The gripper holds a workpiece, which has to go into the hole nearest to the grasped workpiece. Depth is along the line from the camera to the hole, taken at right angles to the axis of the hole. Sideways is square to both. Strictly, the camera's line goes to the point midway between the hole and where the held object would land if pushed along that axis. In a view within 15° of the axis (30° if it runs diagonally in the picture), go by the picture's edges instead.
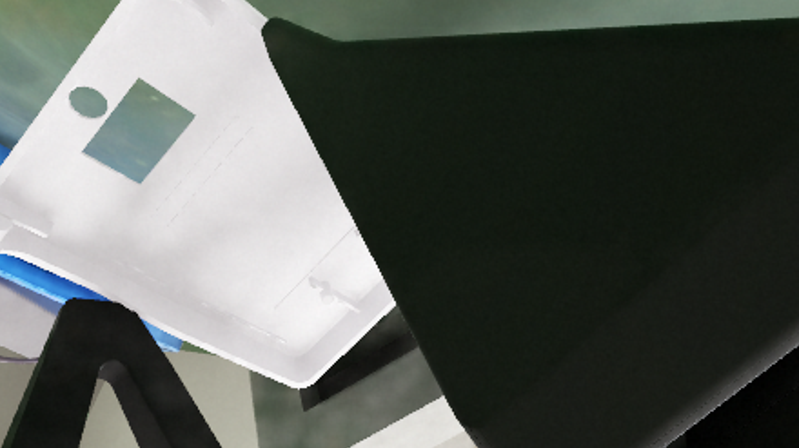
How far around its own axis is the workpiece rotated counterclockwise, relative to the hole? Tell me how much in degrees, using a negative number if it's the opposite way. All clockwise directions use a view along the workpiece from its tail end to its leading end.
4.7

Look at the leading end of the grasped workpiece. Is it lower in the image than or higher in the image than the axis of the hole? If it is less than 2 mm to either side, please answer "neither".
Higher

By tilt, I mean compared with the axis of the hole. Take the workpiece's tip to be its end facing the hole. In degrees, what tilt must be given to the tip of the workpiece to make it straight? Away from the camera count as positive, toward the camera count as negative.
+14.4°

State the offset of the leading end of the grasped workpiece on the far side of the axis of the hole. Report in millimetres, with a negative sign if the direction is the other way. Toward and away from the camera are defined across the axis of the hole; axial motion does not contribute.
-2.9

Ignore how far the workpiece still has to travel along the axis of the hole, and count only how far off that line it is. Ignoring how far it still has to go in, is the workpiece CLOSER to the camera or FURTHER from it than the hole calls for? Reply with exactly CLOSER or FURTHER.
CLOSER

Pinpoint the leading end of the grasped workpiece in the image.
[387, 295]

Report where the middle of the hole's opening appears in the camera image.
[400, 333]

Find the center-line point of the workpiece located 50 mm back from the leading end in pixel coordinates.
[225, 196]

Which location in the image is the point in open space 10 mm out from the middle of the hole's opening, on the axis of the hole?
[384, 320]

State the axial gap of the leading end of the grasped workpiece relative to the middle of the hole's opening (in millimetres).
19.8 mm

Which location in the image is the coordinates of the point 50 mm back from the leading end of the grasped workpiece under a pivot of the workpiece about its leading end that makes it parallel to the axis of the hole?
[270, 187]

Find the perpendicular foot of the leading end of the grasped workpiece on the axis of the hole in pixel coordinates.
[367, 305]

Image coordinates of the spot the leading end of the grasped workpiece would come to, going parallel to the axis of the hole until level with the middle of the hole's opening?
[419, 324]
